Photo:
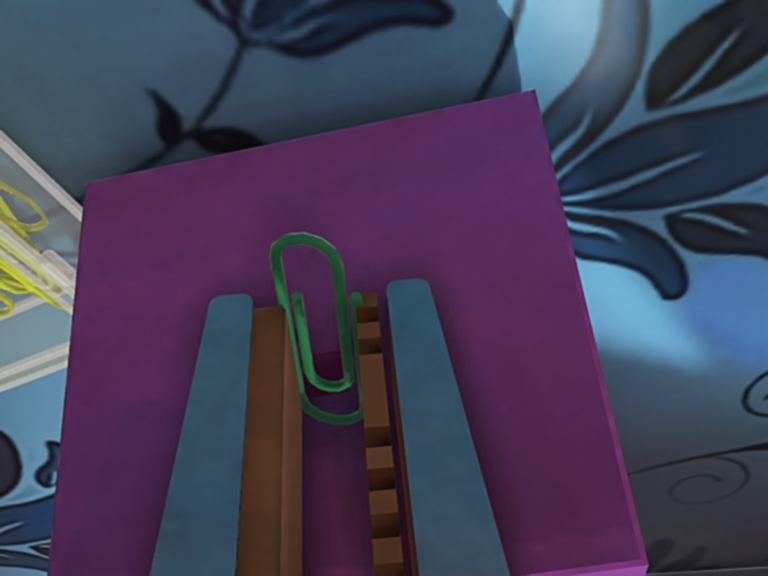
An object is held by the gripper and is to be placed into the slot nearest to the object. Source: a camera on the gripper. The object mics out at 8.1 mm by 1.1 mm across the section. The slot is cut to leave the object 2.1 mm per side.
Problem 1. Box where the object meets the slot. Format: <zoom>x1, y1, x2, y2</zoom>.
<zoom>80, 146, 510, 576</zoom>
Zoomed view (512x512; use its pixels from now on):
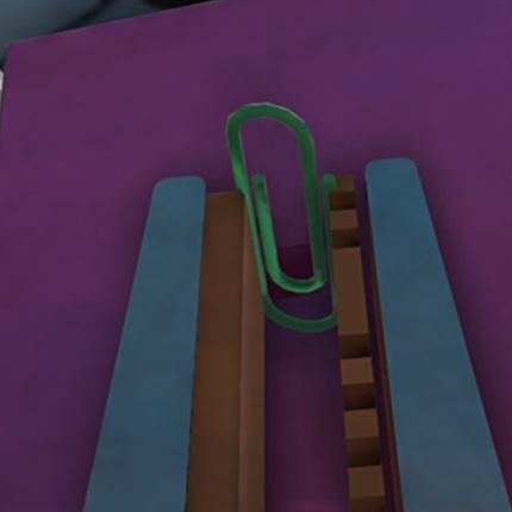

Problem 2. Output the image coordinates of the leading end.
x=304, y=329

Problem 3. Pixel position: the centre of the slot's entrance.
x=261, y=276

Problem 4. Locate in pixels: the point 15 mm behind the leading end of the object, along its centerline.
x=290, y=229

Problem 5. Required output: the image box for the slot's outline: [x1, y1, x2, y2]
[199, 240, 325, 312]

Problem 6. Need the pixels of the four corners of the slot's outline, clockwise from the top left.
x=199, y=261, x=320, y=240, x=325, y=291, x=200, y=312

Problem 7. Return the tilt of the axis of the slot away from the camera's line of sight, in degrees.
28

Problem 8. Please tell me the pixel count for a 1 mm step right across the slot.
9.9

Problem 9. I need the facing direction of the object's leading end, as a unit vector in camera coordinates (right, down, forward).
[0.03, 0.66, 0.75]

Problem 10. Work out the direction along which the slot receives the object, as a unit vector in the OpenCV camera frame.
[0.20, 0.47, 0.86]

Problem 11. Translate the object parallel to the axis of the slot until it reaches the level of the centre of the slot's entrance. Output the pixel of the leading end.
x=307, y=333

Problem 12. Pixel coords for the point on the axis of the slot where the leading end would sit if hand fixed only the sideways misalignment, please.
x=257, y=271

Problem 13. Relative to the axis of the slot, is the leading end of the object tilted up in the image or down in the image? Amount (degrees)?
13° down

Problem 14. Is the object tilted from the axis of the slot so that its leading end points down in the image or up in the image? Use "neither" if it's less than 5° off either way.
down

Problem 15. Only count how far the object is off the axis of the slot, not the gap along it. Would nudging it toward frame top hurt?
No

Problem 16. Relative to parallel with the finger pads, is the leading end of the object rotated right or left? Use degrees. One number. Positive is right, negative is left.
-1

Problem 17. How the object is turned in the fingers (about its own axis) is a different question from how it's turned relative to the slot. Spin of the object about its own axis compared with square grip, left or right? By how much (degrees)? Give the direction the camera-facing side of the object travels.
15° left

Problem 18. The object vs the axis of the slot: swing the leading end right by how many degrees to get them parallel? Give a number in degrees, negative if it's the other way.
+9

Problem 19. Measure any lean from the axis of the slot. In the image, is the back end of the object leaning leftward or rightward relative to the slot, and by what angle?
Rightward, 9°

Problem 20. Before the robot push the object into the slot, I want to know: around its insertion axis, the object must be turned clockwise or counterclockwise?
Counterclockwise

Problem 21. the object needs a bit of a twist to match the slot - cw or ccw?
ccw
